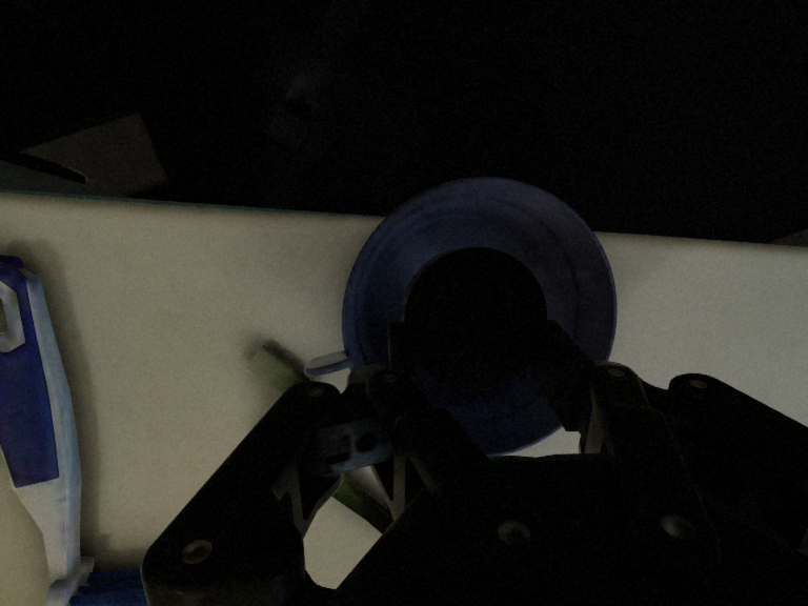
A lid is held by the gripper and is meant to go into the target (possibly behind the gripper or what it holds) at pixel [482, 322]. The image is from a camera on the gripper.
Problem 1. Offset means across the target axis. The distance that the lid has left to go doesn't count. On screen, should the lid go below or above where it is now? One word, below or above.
below

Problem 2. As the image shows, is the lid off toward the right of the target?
No
